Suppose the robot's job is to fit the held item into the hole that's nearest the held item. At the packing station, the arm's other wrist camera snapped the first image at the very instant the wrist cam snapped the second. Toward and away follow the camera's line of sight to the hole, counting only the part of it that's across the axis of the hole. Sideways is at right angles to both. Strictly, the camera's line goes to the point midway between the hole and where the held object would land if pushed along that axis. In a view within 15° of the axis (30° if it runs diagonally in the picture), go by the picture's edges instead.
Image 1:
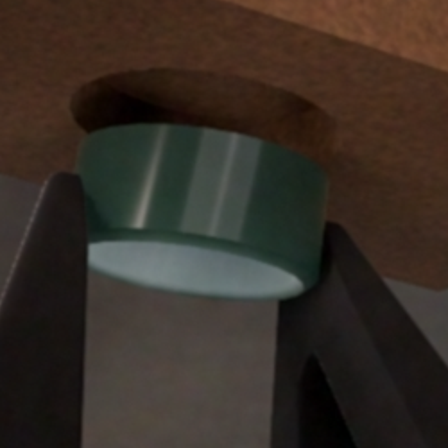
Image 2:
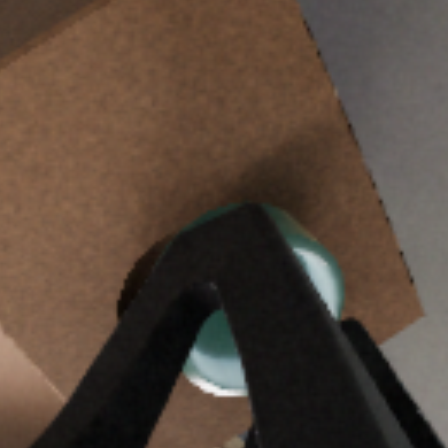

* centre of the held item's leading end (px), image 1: (202, 166)
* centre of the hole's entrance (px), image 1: (204, 126)
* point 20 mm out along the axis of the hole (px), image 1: (180, 306)
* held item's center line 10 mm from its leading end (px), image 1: (190, 254)
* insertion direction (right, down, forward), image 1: [0.14, -0.89, 0.44]
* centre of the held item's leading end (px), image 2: (232, 283)
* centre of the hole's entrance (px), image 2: (207, 299)
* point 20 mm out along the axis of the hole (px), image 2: (253, 375)
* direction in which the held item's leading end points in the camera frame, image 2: [-0.38, -0.41, 0.83]
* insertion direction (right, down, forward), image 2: [-0.33, -0.46, 0.83]
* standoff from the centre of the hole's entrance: 2.7 mm
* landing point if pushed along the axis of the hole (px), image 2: (226, 274)
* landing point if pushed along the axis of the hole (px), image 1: (205, 144)

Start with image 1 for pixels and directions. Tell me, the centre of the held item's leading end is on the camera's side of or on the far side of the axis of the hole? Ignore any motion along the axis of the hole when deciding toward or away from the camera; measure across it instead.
far side

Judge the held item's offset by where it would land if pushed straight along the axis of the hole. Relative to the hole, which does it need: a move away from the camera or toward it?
toward

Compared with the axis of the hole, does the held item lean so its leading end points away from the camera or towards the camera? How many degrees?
towards, 4°

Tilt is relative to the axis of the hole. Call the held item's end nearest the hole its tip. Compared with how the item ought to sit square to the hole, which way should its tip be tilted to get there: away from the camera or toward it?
Away from the camera

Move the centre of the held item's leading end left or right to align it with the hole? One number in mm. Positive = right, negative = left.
-0.4

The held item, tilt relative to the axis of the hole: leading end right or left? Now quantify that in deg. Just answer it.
0°
